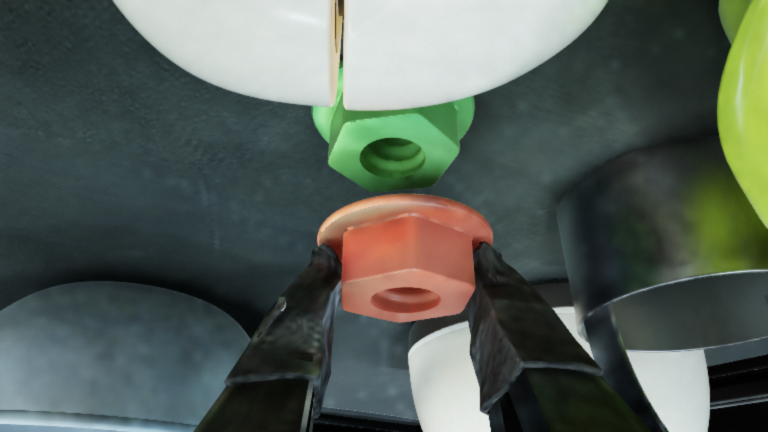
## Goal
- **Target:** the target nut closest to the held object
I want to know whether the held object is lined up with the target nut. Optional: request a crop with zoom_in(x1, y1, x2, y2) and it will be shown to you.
zoom_in(220, 60, 530, 370)
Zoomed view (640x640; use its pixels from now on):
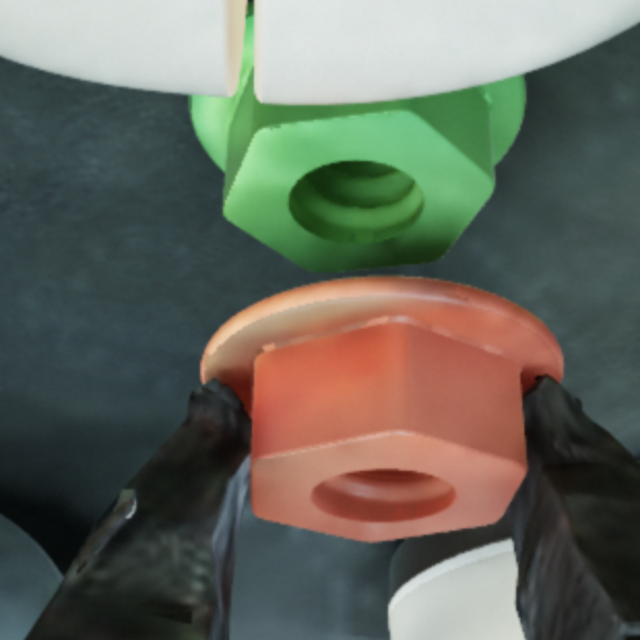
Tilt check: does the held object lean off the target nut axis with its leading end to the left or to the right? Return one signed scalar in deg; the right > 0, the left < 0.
0
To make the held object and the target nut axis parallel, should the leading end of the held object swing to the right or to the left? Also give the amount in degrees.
0°
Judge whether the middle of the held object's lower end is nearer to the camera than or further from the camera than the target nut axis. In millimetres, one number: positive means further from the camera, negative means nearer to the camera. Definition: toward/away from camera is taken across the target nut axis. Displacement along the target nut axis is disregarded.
7.7
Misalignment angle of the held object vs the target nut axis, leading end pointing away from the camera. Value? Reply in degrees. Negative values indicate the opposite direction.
-1
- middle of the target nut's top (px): (356,205)
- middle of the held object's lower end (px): (381,368)
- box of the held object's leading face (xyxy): [202, 270, 561, 440]
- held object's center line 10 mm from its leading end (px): (382,464)
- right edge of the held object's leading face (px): (560,366)
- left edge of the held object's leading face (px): (203,369)
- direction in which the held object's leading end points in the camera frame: [0.00, -0.86, 0.51]
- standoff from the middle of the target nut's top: 13.7 mm
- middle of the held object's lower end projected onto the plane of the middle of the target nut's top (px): (379,250)
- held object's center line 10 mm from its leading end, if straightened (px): (382,464)
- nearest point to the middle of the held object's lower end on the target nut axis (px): (355,327)
